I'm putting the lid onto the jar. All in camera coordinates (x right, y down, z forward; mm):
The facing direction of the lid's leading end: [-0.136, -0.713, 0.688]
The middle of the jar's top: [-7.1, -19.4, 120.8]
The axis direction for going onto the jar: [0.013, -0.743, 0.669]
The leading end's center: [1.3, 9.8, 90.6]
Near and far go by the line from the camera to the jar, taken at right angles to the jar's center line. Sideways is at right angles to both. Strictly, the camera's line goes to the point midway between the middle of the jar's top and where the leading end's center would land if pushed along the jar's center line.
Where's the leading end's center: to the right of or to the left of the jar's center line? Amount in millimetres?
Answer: Right, 8.7 mm
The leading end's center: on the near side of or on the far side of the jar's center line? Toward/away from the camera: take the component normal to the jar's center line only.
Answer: Near side
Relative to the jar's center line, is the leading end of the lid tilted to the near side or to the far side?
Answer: Far side
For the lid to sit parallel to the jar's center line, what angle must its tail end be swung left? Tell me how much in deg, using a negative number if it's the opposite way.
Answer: 8.4
